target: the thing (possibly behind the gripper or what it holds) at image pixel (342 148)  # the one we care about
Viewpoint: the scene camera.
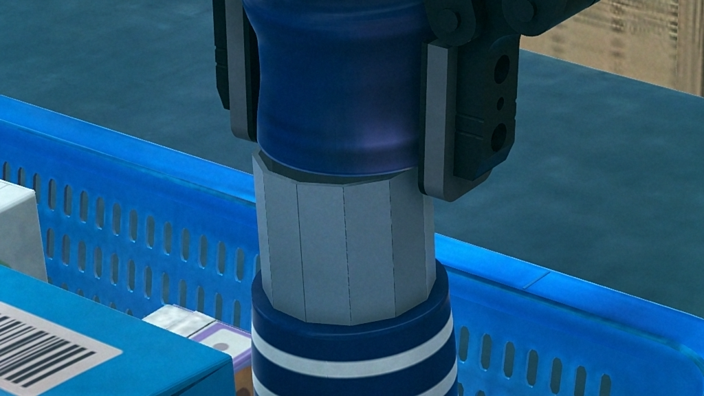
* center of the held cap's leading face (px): (359, 132)
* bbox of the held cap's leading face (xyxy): [257, 91, 461, 176]
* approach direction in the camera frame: [0.05, 0.90, 0.43]
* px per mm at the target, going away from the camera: 1.8
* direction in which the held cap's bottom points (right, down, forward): [0.04, 0.90, 0.44]
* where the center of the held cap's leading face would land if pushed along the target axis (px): (359, 140)
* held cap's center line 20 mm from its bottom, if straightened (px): (354, 50)

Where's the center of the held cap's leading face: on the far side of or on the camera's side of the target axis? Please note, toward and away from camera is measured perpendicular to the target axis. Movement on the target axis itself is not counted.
far side

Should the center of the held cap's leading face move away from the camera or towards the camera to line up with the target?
towards

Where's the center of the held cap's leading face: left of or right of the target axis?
right

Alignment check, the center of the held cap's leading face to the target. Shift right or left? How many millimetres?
4.1 mm left
